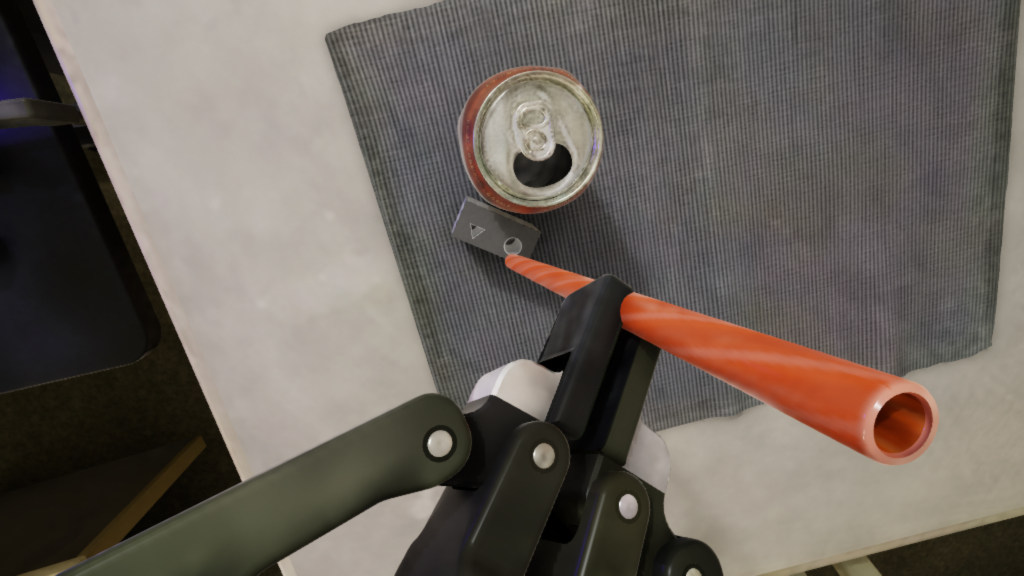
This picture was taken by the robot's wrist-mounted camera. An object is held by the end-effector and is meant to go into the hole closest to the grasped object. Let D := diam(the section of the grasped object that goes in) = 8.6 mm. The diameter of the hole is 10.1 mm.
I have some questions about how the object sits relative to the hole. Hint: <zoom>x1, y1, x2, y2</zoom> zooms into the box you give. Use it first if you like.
<zoom>470, 210, 570, 310</zoom>
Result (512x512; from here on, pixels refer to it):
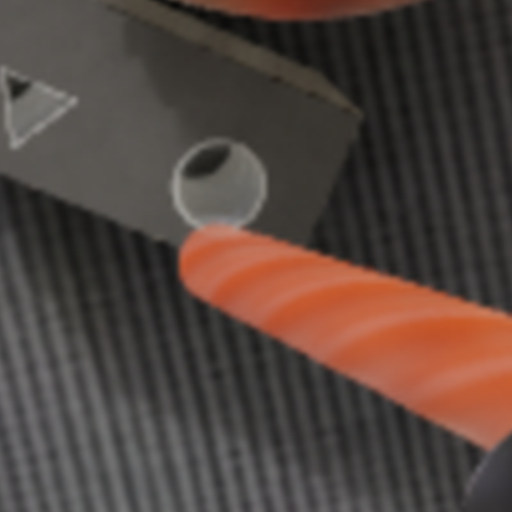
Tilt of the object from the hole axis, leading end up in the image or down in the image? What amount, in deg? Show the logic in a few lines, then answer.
Leading end at [216, 262]
50 mm back along its center line: [308, 300]
If it were straight, that would be at [268, 375]
The difference has a component of 72.5 px up in the image
At about 10.83 px/mm, that's 72.5 / 10.83 = 6.7 mm
Its tail end leans asin(6.7 / 50) = 8° that way, so its leading end points down in the image
=> Down, 8°
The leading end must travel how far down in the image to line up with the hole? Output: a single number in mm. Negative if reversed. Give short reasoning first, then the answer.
Leading end at [216, 262], hole at [219, 186]
Gap along the axis ≈ 25.2 mm
Pushed straight in, it lands at [197, 219]
Its miss has a component of 32.8 px down in the image
Scale that way ≈ 8.27 px/mm
Offset = 32.8 / 8.27 = 4.0 mm
=> -4.0
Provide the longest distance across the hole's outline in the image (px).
85 px
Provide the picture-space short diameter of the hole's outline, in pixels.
83 px
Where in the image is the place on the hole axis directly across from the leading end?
[241, 226]
